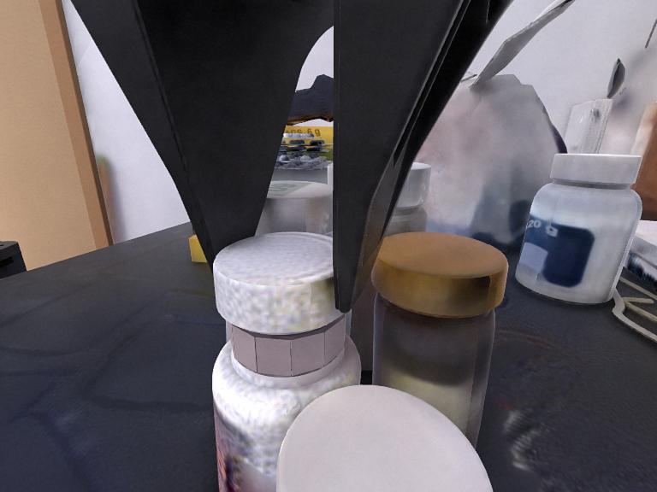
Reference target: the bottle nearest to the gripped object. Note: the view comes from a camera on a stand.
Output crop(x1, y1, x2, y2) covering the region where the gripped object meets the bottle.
crop(180, 220, 400, 440)
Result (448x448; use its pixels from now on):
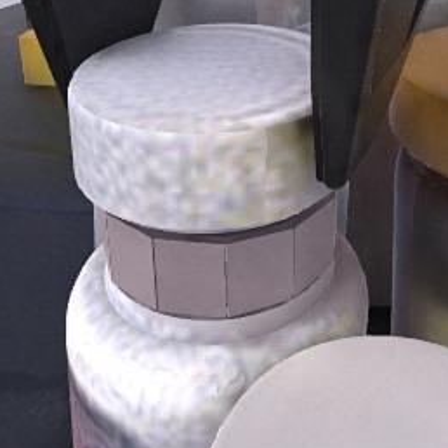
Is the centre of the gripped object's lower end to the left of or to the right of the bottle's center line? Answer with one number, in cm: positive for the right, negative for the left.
0.0
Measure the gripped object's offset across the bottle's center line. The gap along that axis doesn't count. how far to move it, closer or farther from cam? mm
closer, 2 mm
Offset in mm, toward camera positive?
-2 mm
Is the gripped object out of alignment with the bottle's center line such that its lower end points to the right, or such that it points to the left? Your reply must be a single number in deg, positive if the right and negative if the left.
0.5
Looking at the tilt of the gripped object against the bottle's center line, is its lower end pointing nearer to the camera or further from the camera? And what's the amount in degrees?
Further, 0.8°
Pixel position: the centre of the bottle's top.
(220, 172)
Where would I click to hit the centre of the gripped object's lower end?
(216, 159)
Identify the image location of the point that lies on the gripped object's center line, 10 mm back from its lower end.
(214, 90)
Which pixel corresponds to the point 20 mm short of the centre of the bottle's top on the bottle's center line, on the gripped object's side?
(216, 28)
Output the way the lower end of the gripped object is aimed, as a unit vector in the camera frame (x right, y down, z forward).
[-0.01, 0.94, 0.34]
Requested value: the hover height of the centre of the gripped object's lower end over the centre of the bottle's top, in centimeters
0.1 cm
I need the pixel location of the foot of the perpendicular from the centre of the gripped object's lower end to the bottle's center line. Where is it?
(220, 165)
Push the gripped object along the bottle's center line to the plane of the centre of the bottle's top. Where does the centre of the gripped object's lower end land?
(217, 165)
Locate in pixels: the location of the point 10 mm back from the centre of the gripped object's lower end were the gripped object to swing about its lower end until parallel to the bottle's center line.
(214, 90)
